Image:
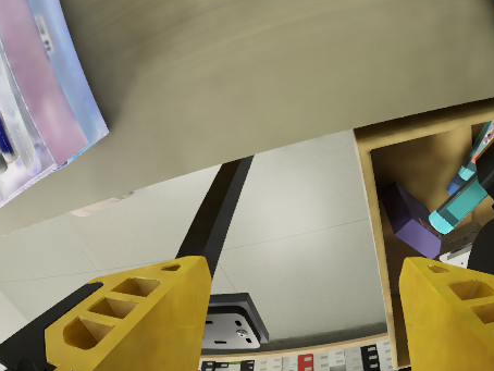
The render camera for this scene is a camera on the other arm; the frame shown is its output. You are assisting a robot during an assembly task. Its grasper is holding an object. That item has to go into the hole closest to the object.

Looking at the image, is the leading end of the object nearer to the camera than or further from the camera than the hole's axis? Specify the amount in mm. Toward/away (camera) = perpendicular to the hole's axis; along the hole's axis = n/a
Hard to tell from this view: somewhere between 20 mm nearer and 3 mm further. A closer look or another angle would help.

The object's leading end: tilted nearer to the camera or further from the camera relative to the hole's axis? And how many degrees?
0 degrees

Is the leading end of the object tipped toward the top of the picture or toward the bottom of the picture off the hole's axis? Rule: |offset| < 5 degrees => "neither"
neither

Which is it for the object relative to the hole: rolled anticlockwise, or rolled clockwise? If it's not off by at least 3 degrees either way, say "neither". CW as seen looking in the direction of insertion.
Clockwise

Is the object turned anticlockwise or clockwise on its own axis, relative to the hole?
Clockwise
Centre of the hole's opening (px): (430, 228)
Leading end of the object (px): (435, 227)
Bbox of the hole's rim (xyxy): [420, 219, 439, 237]
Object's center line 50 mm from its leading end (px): (468, 196)
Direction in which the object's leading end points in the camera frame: [-0.62, 0.69, 0.37]
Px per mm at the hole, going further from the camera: 0.2
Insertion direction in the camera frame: [-0.62, 0.69, 0.38]
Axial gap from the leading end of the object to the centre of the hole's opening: 5 mm
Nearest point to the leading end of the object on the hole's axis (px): (433, 225)
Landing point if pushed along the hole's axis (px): (431, 231)
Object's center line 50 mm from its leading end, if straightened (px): (468, 196)
